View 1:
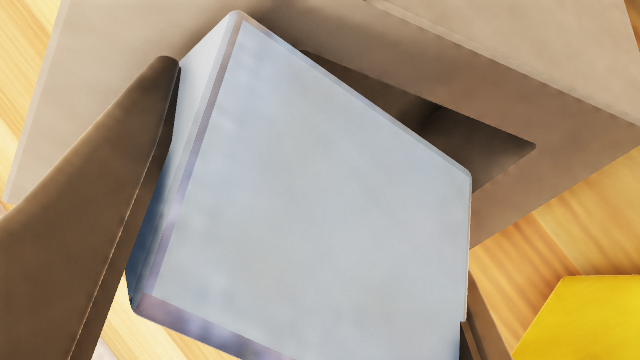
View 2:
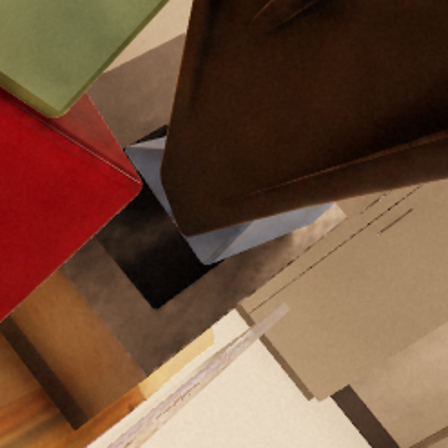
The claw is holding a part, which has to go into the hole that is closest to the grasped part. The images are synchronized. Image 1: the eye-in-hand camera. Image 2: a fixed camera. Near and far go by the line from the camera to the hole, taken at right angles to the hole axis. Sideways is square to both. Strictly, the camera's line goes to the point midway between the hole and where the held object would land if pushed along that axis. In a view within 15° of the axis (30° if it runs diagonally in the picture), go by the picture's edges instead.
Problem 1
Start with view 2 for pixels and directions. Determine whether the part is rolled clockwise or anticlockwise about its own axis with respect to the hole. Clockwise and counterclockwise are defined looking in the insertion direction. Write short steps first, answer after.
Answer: Across its leading end, its midline runs from (179, 135) to (259, 247)
Matched to the hole, that would run from (170, 138) to (267, 242)
So it's rolled about 10° clockwise
=> Clockwise

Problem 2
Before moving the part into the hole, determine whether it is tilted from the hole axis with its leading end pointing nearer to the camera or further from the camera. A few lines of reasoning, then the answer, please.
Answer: If it were straight, the part would be seen about 42° from end-on
It's seen about 50° from end-on
Its rear end leans 50 - 42 = 8° further from the camera, so its leading end points nearer to the camera
=> Nearer

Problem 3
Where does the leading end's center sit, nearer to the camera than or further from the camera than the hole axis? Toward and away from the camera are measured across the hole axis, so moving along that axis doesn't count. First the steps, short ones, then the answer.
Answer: View 2: leading end at (218, 189), hole at (162, 210)
View 1: leading end at (282, 148), hole at (355, 169)
Let g be the gap along the axis, d the offset away from view 2's camera, and s the offset to the right in view 2
s ≈ 5.9 mm
In view 2 it looks 9.6 mm out along the axis: 0.61 g + 0.79 d - 0.03 s = 9.6
In view 1 it looks -2.2 mm out along the axis: 0.83 g - 0.16 d - 0.54 s = -2.2
Solving: g = 3.1 mm, d = 10.0 mm
=> Further
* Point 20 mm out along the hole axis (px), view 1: (354, 329)
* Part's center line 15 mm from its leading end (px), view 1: (249, 272)
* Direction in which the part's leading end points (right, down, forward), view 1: [0.18, -0.82, 0.55]
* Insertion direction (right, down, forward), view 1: [0.03, -0.83, 0.55]
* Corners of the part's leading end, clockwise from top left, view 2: (121, 150), (230, 122), (309, 227), (203, 269)
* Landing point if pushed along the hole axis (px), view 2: (211, 198)
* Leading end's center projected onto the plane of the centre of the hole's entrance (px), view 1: (283, 125)

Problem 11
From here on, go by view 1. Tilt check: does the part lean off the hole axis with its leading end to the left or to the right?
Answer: Right

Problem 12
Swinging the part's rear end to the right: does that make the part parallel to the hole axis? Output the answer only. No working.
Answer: Yes

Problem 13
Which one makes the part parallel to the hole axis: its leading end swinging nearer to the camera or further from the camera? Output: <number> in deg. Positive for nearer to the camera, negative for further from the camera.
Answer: 0

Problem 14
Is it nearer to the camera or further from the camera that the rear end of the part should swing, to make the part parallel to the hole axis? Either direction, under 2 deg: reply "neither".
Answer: neither
